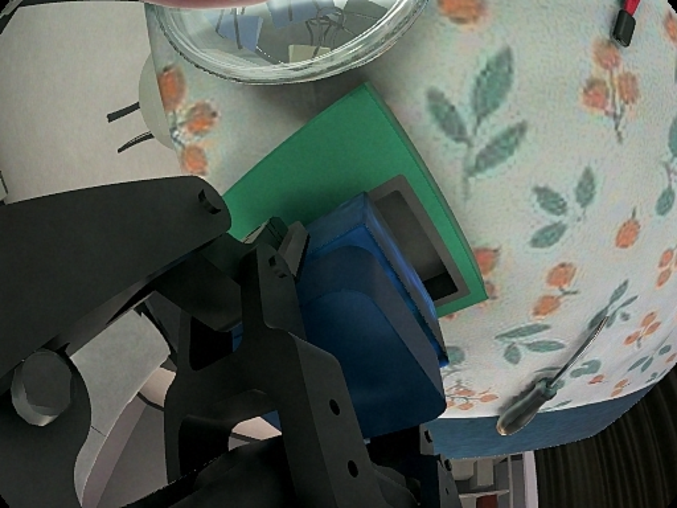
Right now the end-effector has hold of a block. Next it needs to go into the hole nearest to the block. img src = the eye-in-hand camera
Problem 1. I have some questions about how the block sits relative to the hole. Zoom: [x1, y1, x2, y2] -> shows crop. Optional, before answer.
[150, 10, 570, 430]
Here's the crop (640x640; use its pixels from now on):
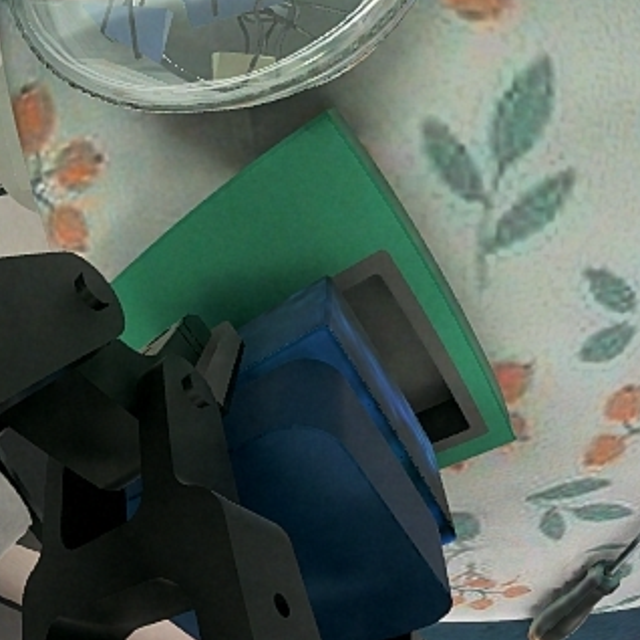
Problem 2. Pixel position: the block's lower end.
(293, 417)
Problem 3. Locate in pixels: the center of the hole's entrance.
(342, 399)
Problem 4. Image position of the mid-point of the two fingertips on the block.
(281, 460)
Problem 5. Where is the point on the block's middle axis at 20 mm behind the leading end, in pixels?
(286, 458)
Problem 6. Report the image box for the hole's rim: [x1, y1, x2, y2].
[207, 271, 471, 485]
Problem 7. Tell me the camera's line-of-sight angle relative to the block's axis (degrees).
33
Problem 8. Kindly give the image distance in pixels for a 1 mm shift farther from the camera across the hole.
2.4
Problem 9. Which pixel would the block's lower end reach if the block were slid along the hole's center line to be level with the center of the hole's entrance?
(301, 389)
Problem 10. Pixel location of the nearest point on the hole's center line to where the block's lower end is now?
(338, 428)
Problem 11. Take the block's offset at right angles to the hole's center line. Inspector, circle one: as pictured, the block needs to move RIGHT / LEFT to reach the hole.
Right
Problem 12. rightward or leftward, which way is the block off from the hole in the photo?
leftward
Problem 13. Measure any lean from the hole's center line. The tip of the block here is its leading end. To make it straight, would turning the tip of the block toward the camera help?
Yes
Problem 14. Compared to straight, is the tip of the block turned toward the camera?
No
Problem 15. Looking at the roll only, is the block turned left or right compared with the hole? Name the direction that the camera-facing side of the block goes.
right
